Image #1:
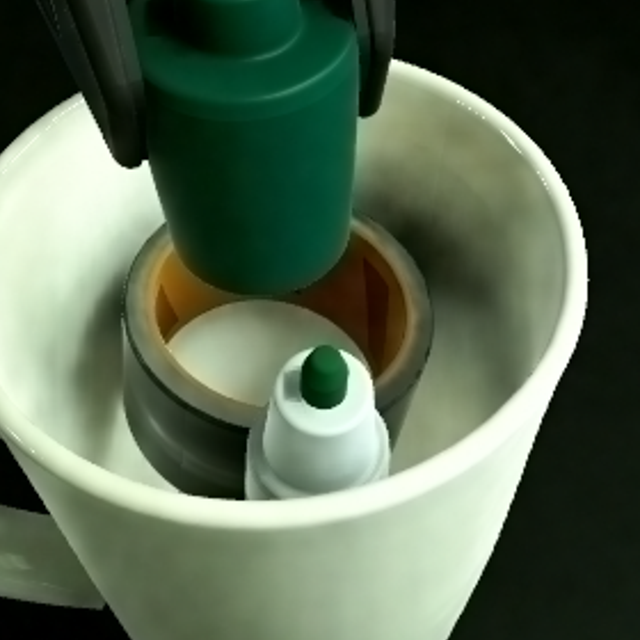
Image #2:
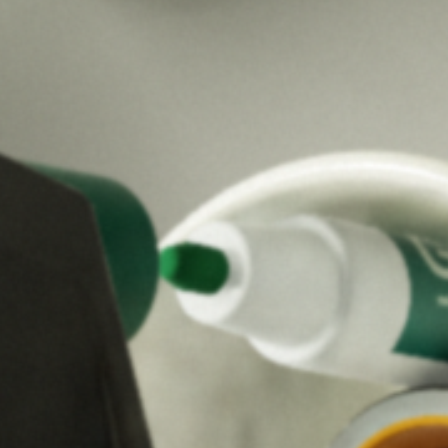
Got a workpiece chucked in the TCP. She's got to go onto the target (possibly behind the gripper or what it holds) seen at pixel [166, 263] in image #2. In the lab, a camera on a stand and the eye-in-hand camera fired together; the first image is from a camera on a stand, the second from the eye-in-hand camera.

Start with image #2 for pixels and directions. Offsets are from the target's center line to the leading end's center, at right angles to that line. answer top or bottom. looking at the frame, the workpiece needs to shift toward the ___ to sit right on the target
top

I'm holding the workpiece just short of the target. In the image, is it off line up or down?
down

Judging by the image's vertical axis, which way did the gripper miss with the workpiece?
Down

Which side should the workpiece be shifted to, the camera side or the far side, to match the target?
The far side, 6 mm.

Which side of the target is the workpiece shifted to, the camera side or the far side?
The camera side, 6 mm.
